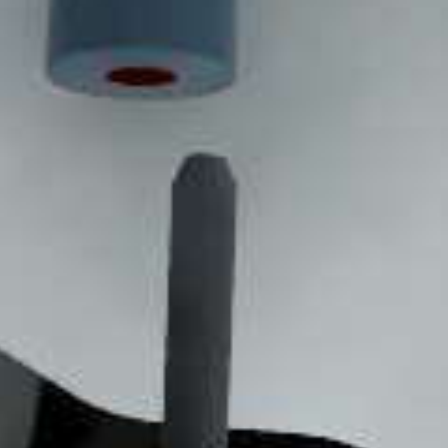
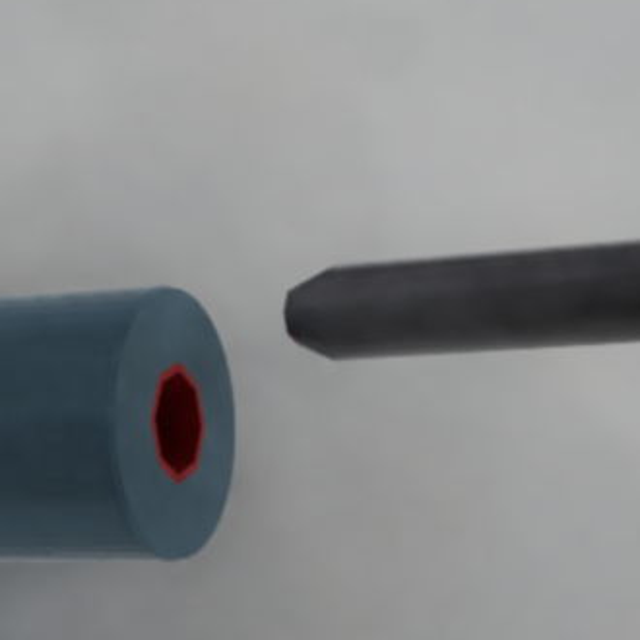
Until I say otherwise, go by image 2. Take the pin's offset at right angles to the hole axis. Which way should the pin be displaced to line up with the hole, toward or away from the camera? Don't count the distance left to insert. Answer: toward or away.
toward

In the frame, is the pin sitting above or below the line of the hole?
Above

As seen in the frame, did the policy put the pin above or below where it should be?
Above

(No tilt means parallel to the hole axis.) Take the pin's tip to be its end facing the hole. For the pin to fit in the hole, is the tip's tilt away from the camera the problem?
Yes

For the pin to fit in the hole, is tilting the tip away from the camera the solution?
No
